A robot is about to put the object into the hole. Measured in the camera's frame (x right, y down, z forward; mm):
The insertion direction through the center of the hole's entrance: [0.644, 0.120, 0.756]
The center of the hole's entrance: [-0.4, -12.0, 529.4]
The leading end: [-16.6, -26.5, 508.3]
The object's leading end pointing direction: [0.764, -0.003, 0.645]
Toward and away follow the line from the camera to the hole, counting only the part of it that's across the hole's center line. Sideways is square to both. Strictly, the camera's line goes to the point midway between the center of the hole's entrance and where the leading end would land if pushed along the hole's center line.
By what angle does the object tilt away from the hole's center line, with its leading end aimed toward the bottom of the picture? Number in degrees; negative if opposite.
-8.6

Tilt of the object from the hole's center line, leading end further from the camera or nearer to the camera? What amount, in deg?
8.0 degrees nearer

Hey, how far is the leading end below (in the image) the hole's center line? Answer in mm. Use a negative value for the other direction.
-11.3
